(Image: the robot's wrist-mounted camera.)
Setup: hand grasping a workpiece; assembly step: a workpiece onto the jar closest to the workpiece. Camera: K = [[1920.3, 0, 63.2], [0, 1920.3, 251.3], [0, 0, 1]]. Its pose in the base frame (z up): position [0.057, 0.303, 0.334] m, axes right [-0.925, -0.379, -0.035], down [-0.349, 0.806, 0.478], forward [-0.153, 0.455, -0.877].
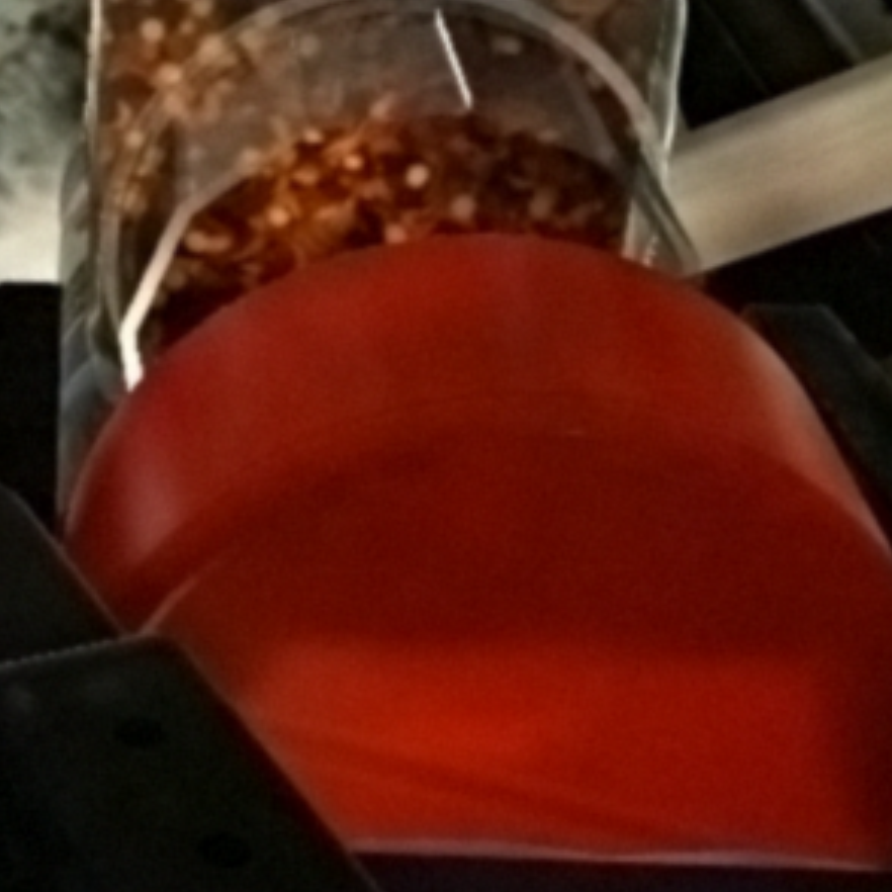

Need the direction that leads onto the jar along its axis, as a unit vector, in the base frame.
[0.00, 0.00, -1.00]
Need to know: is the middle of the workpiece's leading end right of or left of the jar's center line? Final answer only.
Left
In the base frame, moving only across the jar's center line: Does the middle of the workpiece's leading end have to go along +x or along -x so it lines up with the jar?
-x
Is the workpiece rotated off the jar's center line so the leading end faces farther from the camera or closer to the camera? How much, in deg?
0 deg
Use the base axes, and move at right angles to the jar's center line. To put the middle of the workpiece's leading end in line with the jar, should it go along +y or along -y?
-y
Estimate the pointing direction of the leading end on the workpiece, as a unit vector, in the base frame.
[0.00, 0.01, -1.00]
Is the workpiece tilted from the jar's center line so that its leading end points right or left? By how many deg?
0 deg
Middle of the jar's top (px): [411, 363]
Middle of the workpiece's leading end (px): [444, 574]
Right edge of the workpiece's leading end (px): [841, 496]
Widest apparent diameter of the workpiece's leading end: 783 px
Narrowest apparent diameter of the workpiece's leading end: 616 px
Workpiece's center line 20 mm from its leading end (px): [488, 768]
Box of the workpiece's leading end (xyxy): [63, 235, 839, 855]
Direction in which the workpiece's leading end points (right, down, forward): [0.03, -0.47, 0.88]
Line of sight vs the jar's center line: 33 deg
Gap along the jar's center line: 28 mm
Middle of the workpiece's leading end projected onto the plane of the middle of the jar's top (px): [399, 368]
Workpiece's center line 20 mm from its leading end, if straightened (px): [488, 769]
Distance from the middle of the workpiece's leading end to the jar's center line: 1 mm
